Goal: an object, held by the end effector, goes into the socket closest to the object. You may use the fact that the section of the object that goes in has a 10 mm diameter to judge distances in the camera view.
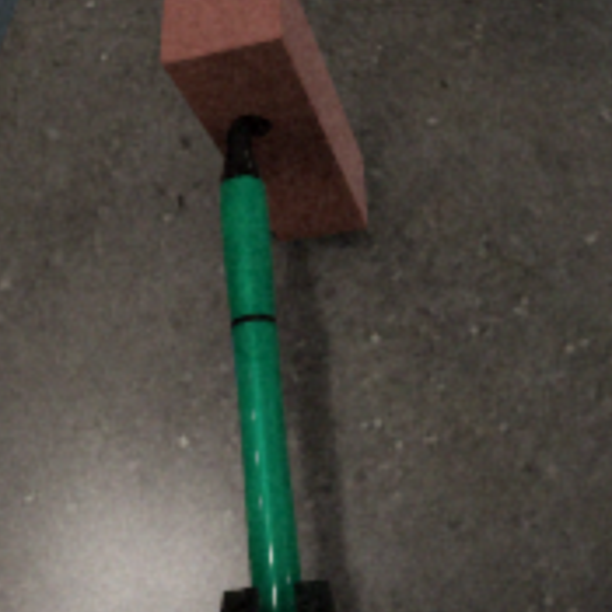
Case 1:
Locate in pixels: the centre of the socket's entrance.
(251, 126)

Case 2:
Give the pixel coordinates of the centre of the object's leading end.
(237, 130)

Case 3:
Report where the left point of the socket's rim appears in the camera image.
(230, 126)

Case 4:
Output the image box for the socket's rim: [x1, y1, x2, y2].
[230, 114, 271, 138]

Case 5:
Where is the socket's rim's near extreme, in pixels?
(251, 114)

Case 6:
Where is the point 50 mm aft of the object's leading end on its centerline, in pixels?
(252, 309)

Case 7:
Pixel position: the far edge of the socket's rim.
(251, 138)

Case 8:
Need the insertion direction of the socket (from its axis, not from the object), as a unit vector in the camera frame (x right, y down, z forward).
[-0.01, -0.86, 0.51]

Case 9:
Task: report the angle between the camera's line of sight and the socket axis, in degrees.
55 deg

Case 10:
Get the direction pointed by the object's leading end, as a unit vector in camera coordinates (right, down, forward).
[-0.08, -0.86, 0.50]

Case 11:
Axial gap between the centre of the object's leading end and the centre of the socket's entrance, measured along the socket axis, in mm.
0.6 mm

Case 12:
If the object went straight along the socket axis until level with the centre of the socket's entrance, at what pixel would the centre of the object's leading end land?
(237, 128)

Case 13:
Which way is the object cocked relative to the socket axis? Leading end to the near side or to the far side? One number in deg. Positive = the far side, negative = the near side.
0

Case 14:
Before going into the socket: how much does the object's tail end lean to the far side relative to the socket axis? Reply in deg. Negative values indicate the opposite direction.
0

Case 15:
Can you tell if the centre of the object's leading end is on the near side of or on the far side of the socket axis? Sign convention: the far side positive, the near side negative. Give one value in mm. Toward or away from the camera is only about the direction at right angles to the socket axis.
0.8
